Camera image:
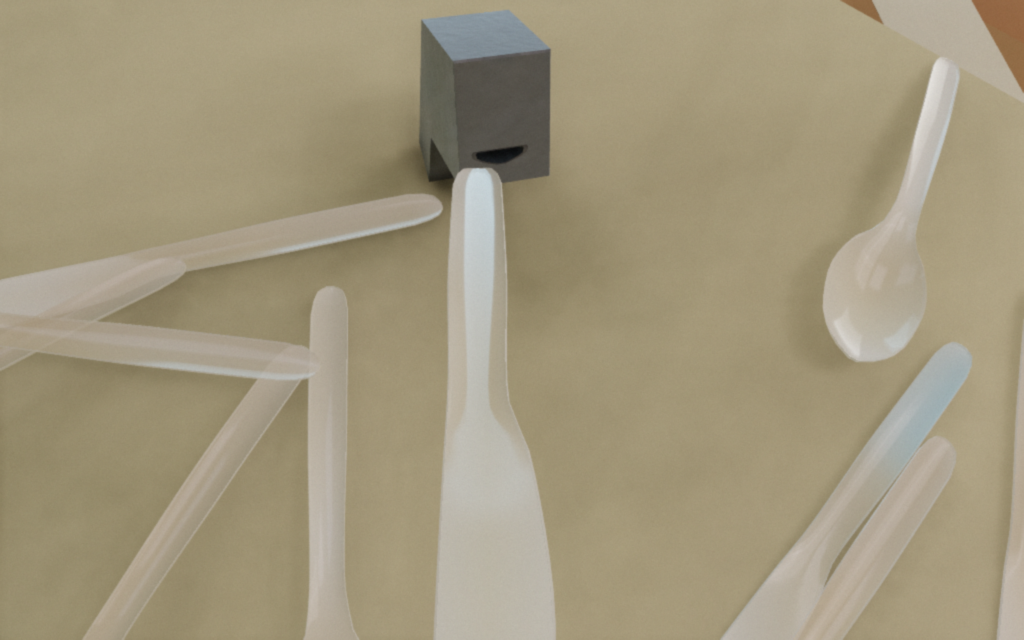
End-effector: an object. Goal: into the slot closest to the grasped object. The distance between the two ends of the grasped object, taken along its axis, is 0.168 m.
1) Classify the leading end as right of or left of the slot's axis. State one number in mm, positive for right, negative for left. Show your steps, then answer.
Leading end at (477, 168), slot at (500, 156)
Gap along the axis ≈ 10.3 mm
Pushed straight in, it lands at (466, 152)
Its miss has a component of 33.5 px left
Scale that way ≈ 3.72 px/mm
Offset = 33.5 / 3.72 = 9.0 mm
Answer: -9.0
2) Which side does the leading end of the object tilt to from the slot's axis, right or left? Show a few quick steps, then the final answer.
Leading end at (477, 168)
50 mm back along its center line: (479, 282)
If it were straight, that would be at (541, 271)
The difference has a component of 60.7 px left
At about 4.76 px/mm, that's 60.7 / 4.76 = 12.8 mm
Its rear end leans asin(12.8 / 50) = 15° that way, so its leading end points right
Answer: right
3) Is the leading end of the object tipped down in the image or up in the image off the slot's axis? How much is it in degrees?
up, 1°
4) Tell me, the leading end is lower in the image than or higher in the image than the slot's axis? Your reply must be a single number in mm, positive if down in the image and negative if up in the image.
-2.4
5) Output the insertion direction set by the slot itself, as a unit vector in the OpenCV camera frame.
[-0.30, -0.56, 0.78]
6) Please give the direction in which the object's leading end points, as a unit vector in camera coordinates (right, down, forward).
[-0.04, -0.60, 0.80]
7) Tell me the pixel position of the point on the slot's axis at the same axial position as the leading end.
(511, 172)
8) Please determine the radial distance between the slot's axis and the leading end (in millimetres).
9.3 mm
